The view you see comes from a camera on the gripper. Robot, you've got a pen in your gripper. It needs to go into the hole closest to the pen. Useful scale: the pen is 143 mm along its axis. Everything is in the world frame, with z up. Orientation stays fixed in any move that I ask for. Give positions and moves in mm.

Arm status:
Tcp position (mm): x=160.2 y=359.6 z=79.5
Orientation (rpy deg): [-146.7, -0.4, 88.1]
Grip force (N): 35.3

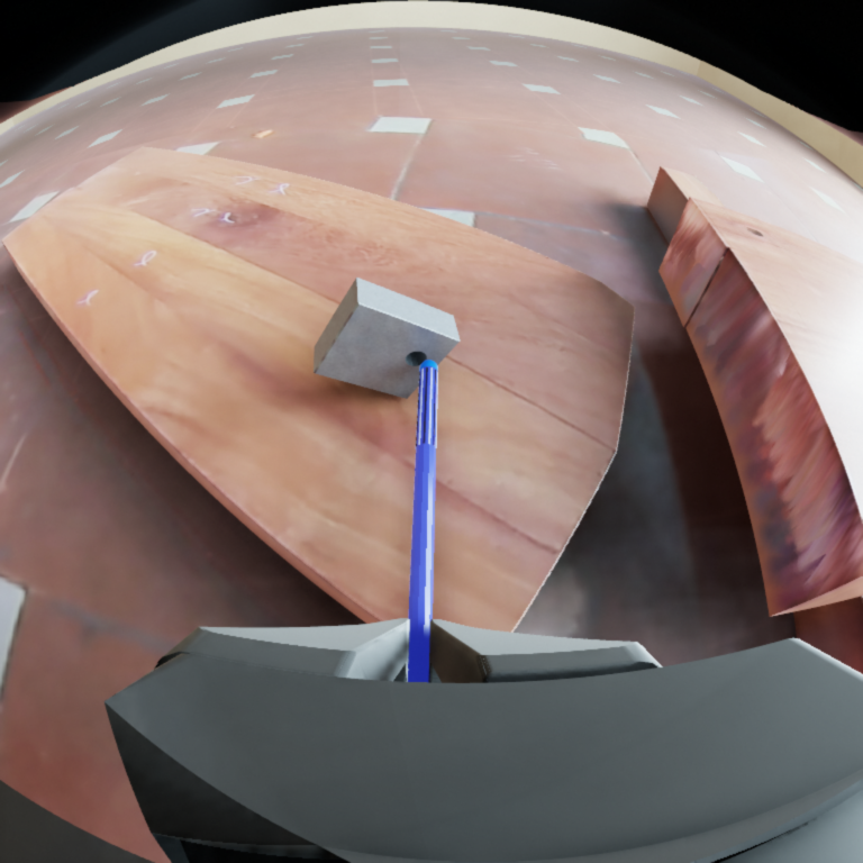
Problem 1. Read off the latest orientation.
[-146.7, -0.4, 88.1]
